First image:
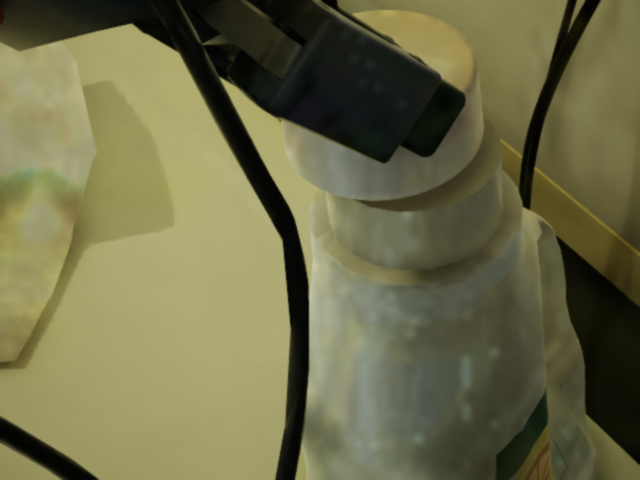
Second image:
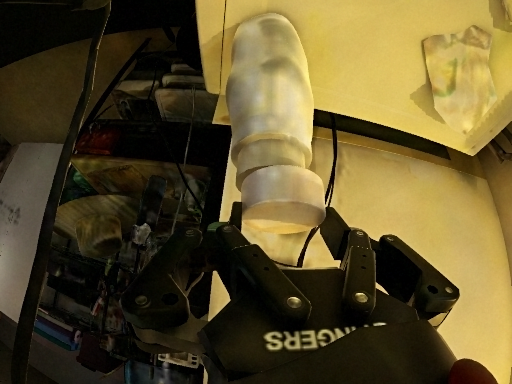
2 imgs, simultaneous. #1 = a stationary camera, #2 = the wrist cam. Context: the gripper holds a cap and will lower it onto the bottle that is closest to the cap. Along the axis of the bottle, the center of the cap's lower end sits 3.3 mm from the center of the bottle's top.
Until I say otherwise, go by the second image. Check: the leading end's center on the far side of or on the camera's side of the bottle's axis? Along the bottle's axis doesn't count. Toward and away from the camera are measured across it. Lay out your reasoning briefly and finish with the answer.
The second image: leading end at [282, 187], bottle at [271, 185]
The first image: leading end at [383, 135], bottle at [411, 151]
Let g be the gap along the axis, d the offset away from the second image's camera, and s the offset to the right in the second image
s ≈ 8.7 mm
In the second image it looks 1.3 mm out along the axis: 0.87 g + 0.49 d - 0.01 s = 1.3
In the first image it looks -8.2 mm across the axis (right is positive): 0.71 d - 0.7 s = -8.2
Solving: g = 3.3 mm, d = -3.0 mm
Answer: camera's side
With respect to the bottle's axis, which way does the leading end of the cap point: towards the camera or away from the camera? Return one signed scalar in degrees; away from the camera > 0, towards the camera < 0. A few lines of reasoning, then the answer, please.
If it were straight, the cap would be seen about 61° from end-on
It's seen about 60° from end-on
Its back end leans 61 - 60 = 1° towards the camera, so its leading end points away from the camera
Answer: +1
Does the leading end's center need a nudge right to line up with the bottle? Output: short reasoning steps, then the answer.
Leading end at [282, 187], bottle at [271, 185]
Gap along the axis ≈ 3.3 mm
Pushed straight on, it lands at [282, 184]
Its miss has a component of 11.3 px right
Scale that way ≈ 1.3 px/mm
Offset = 11.3 / 1.3 = 8.7 mm
Answer: no
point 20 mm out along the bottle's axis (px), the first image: [408, 100]
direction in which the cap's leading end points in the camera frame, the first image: [0.11, 0.72, 0.68]
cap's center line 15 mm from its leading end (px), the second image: [282, 205]
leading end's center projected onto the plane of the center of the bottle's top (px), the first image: [384, 144]
